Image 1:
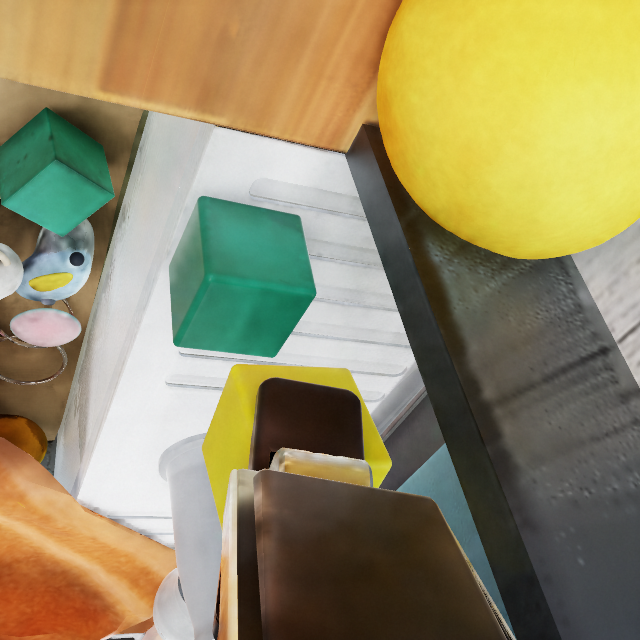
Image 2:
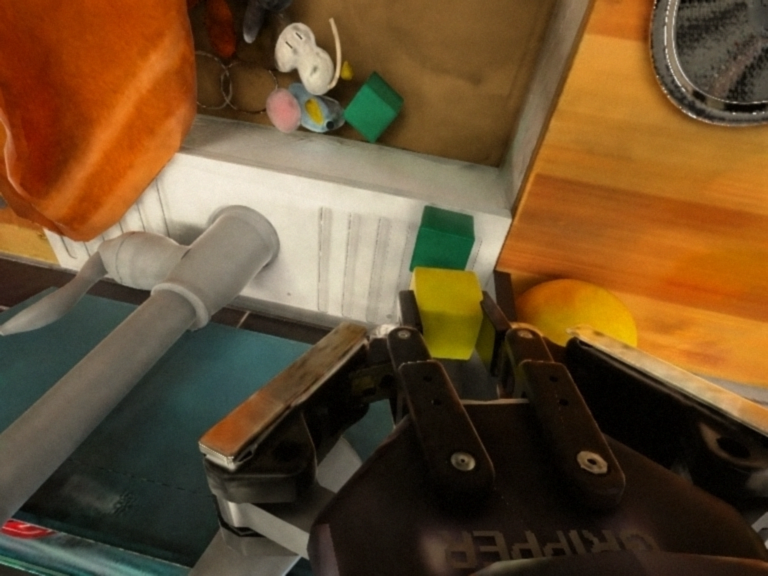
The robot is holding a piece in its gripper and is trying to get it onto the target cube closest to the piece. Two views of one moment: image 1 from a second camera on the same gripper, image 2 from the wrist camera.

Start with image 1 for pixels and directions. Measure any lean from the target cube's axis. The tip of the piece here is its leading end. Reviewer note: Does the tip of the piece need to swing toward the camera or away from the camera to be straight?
The tip needs to swing 8.6° toward the camera.
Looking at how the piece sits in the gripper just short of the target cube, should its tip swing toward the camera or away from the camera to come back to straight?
Its tip should swing 8.6° toward the camera.
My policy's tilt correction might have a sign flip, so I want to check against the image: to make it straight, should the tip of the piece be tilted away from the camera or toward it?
The tip should be tilted toward the camera.
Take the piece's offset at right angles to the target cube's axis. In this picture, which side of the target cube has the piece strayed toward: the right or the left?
It has strayed toward the right.
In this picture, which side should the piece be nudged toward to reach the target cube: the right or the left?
It should be nudged toward the left.
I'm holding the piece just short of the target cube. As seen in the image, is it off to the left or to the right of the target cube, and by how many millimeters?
To the right, 3.7 mm
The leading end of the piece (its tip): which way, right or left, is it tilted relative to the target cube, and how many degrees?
Left, 7.2°
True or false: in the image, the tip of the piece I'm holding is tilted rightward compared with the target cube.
False
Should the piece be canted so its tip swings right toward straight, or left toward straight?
Right
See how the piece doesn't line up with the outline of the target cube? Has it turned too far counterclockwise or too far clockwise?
counterclockwise
